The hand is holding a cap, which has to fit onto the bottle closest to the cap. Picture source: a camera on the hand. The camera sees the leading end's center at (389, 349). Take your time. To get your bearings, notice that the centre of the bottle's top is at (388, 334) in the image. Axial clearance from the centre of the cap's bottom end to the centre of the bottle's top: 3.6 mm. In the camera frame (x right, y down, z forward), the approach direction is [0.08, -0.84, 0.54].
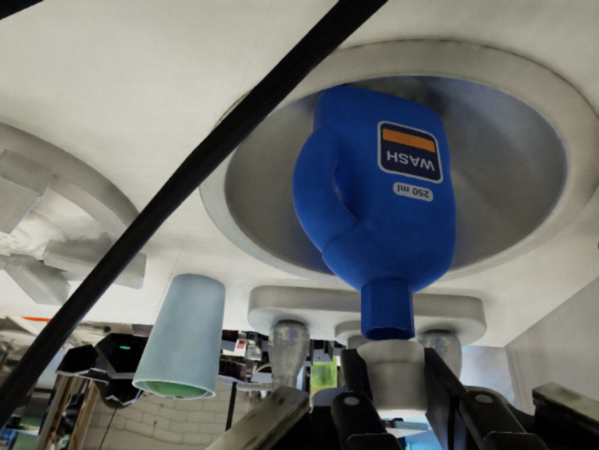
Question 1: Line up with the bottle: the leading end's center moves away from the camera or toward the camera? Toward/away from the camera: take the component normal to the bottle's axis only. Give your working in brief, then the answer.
Leading end at (389, 349), bottle at (388, 334)
Gap along the axis ≈ 3.6 mm
Pushed straight on, it lands at (389, 339)
Its miss has a component of 4.9 px away from the camera
Scale that way ≈ 0.84 px/mm
Offset = 4.9 / 0.84 = 5.8 mm
Answer: toward
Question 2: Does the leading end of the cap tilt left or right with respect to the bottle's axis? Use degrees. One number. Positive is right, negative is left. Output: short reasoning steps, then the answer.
Leading end at (389, 349)
20 mm back along its center line: (395, 405)
If it were straight, that would be at (391, 404)
The difference has a component of 4.1 px right
At about 2.85 px/mm, that's 4.1 / 2.85 = 1.4 mm
Its tail end leans asin(1.4 / 20) = 4° that way, so its leading end points left
Answer: -4
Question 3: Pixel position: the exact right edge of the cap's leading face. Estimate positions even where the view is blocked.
(423, 347)
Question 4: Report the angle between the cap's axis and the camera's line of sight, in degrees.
74
